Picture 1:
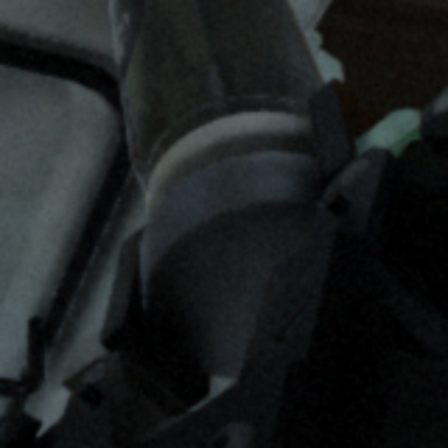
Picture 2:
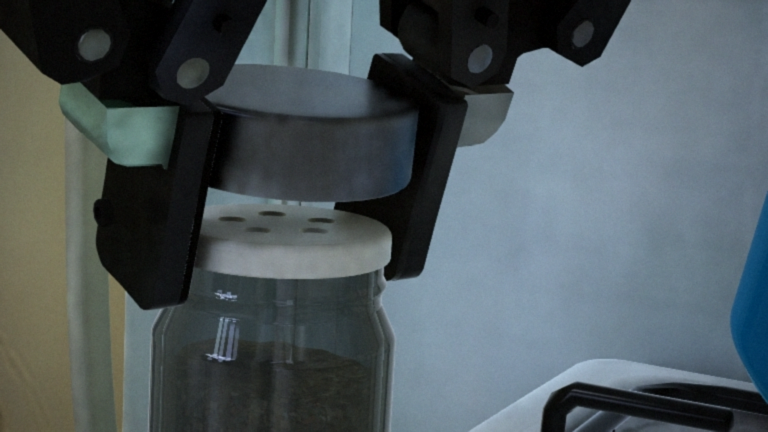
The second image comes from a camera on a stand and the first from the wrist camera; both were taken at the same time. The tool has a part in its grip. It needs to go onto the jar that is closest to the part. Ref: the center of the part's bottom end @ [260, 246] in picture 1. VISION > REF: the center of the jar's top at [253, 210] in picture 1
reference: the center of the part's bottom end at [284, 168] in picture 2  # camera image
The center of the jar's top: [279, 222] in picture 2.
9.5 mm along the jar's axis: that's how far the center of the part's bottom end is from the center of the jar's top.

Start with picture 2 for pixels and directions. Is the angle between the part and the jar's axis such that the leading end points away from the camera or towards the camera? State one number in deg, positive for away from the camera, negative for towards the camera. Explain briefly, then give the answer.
If it were straight, the part would be seen about 81° from end-on
It's seen about 76° from end-on
Its tail end leans 81 - 76 = 5° towards the camera, so its leading end points away from the camera
Answer: 5
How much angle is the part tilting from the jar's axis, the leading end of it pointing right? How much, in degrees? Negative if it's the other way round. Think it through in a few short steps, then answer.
Leading end at [284, 168]
10 mm back along its center line: [290, 111]
If it were straight, that would be at [287, 110]
The difference has a component of 2.9 px right
At about 5.87 px/mm, that's 2.9 / 5.87 = 0.5 mm
Its tail end leans asin(0.5 / 10) = 3° that way, so its leading end points left
Answer: -3
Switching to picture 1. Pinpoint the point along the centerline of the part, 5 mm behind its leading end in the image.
[264, 265]
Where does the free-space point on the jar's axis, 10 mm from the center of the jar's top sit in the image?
[264, 247]
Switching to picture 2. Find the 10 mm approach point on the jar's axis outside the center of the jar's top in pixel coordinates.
[281, 165]
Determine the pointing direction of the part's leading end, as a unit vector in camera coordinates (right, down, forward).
[-0.11, 0.96, 0.27]
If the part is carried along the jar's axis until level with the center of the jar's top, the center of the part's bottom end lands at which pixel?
[282, 222]
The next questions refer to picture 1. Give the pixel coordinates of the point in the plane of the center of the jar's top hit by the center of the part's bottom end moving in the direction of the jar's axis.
[250, 211]
